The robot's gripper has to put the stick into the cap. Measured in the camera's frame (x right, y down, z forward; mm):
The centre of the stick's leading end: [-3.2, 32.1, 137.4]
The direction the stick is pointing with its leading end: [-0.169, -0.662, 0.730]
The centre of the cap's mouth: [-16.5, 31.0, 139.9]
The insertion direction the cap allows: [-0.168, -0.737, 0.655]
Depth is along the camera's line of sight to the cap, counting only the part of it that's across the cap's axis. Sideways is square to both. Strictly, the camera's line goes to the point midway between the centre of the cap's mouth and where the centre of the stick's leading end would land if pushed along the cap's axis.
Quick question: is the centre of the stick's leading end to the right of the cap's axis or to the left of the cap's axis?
Right

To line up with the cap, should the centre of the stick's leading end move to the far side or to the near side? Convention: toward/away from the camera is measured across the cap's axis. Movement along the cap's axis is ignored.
Far side

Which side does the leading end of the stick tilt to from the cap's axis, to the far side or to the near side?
Far side
